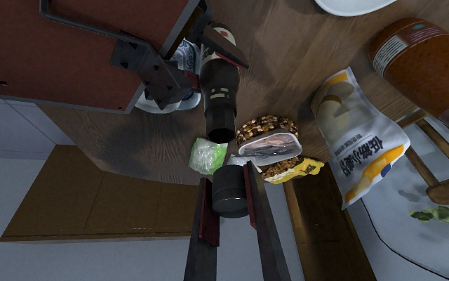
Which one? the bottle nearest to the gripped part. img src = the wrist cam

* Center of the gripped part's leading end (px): (231, 177)
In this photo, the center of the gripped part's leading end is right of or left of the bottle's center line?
Right
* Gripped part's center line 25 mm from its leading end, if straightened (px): (234, 210)
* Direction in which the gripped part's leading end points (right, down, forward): [-0.02, -0.67, 0.74]
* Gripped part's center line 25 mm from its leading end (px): (233, 206)
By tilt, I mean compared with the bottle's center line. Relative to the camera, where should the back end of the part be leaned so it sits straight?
Away from the camera
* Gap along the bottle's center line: 31 mm
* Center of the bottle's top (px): (221, 136)
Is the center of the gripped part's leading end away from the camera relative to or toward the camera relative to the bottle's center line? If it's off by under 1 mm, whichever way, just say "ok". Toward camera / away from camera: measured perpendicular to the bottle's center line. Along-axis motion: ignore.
Away
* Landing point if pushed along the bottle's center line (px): (229, 144)
